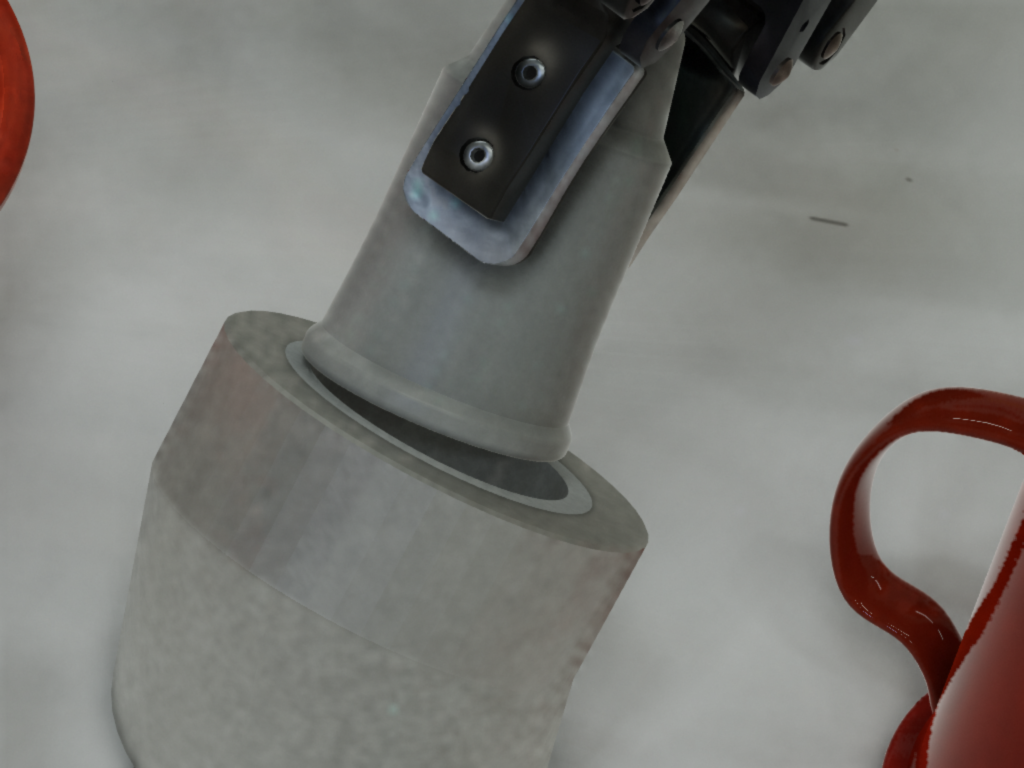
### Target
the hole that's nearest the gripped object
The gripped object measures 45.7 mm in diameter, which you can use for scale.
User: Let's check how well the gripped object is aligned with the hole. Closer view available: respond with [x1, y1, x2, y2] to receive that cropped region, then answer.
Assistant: [130, 180, 630, 680]
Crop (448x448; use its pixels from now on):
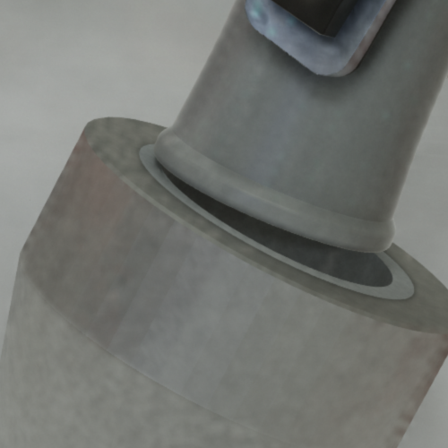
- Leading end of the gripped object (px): (269, 202)
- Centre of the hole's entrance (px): (277, 220)
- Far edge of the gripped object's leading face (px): (280, 183)
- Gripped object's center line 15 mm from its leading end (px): (302, 125)
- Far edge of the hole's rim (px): (289, 196)
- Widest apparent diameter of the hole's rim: 260 px
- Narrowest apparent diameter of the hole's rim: 55 px
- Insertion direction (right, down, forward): [-0.46, 0.87, 0.19]
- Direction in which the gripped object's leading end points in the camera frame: [-0.39, 0.91, 0.16]
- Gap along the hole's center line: 2.2 mm
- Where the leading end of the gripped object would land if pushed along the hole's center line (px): (263, 213)
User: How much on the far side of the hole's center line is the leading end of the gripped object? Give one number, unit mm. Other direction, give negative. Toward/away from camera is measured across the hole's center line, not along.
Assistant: 0.1
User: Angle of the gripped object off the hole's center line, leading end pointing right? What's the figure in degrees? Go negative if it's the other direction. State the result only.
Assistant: 5
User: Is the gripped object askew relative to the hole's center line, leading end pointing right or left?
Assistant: Right
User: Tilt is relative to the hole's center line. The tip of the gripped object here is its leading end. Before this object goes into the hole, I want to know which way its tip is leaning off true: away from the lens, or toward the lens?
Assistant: Toward the lens
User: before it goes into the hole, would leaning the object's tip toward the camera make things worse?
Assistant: yes
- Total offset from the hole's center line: 2.7 mm
